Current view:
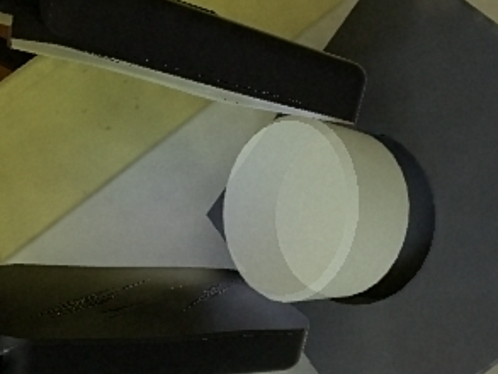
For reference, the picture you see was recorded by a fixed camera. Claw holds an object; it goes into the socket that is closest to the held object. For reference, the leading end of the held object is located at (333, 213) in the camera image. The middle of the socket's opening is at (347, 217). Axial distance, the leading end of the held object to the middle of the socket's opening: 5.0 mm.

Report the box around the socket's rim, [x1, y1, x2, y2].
[277, 129, 435, 305]

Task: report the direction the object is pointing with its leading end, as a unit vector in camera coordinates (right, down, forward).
[0.73, 0.03, 0.69]

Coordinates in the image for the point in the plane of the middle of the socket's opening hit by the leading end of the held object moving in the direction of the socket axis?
(348, 213)

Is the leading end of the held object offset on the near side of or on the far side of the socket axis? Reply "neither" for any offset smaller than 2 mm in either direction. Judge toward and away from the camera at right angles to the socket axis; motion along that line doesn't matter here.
neither

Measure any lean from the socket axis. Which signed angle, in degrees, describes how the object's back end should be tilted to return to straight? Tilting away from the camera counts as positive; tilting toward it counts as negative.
-8.5°

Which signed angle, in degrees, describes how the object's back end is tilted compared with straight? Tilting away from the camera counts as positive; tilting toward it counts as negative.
+8.5°

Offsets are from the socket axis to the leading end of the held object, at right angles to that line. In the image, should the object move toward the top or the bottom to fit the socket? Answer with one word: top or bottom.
bottom

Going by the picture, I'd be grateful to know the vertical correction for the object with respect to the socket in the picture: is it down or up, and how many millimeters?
Down, 0.7 mm

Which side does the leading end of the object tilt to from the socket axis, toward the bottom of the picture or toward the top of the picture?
down
